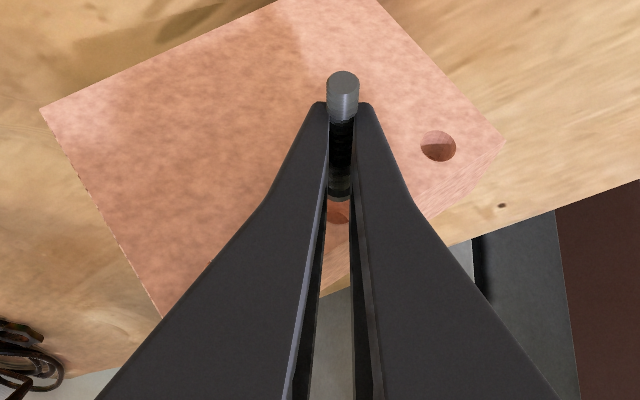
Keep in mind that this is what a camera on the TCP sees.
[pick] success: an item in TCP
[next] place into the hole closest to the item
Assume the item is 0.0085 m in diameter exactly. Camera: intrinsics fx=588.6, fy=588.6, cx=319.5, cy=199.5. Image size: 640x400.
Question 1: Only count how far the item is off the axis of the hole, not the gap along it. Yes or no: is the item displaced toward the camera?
Yes
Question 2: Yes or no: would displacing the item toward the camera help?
No
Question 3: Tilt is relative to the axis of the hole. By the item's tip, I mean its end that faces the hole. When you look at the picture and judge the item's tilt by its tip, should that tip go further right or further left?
The tip should go further left.
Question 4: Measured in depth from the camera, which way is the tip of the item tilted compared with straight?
Away from the camera
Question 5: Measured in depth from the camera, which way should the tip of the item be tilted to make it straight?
Toward the camera
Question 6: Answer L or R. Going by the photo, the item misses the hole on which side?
L
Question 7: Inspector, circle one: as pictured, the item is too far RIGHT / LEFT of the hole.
Left
